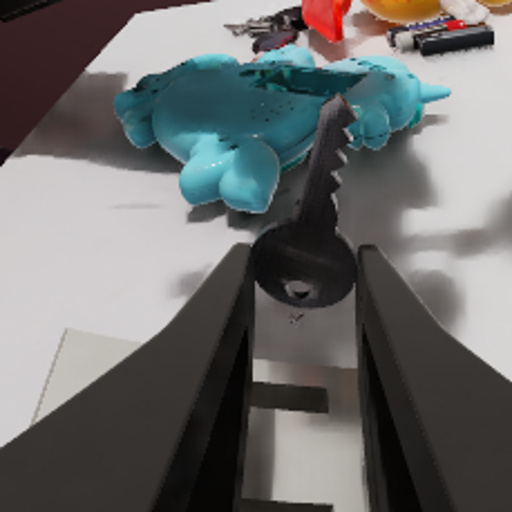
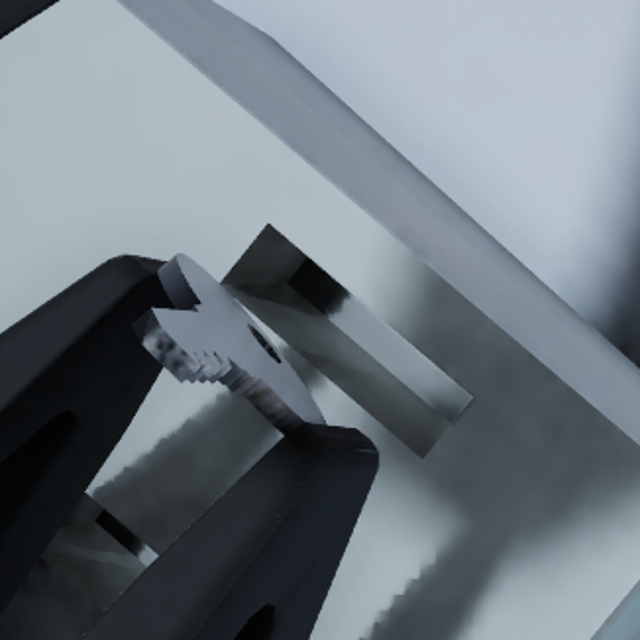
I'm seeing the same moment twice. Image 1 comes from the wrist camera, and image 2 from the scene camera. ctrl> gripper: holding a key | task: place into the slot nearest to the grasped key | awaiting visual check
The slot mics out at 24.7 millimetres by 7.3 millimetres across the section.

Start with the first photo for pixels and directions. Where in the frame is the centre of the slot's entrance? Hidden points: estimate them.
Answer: (271, 395)
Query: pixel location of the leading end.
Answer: (294, 303)
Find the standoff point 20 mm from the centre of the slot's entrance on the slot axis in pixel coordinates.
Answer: (284, 337)
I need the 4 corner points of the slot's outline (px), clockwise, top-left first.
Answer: (215, 376), (327, 387), (328, 413), (212, 402)
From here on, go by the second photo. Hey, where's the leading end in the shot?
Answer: (265, 353)
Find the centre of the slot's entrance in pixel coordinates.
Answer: (345, 340)
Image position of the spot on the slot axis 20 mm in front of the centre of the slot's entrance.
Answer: (291, 344)
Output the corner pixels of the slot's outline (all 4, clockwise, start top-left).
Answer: (268, 222), (473, 397), (422, 459), (218, 284)
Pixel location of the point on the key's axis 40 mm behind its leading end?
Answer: (162, 341)
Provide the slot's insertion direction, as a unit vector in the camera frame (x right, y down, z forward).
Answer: [0.19, -0.01, 0.98]
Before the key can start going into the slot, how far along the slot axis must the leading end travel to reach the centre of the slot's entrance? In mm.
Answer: 30 mm
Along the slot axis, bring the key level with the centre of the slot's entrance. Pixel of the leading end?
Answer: (348, 346)
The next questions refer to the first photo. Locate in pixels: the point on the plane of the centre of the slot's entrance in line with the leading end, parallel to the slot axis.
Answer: (273, 396)
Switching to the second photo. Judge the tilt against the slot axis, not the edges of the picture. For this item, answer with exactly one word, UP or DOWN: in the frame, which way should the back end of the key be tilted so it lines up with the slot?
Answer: DOWN
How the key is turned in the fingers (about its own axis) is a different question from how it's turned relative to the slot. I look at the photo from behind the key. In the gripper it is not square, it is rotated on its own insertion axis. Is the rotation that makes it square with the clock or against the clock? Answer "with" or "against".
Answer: against
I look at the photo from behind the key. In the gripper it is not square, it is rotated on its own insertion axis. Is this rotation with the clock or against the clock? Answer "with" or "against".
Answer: with
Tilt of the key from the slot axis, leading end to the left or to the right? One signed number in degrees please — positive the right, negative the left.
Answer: -3
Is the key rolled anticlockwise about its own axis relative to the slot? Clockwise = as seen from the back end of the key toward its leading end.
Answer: No
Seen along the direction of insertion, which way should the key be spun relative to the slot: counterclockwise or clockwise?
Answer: It should be spun counterclockwise.
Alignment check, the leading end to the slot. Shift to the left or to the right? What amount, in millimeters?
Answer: 0 mm
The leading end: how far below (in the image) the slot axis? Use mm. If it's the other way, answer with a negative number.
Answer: +1
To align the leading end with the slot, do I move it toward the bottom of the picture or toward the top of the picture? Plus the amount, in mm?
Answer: Up, 1 mm
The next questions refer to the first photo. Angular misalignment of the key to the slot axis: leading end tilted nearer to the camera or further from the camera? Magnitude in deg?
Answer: Nearer, 4 degrees
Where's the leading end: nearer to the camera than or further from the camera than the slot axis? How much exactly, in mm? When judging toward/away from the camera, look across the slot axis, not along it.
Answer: 0 mm
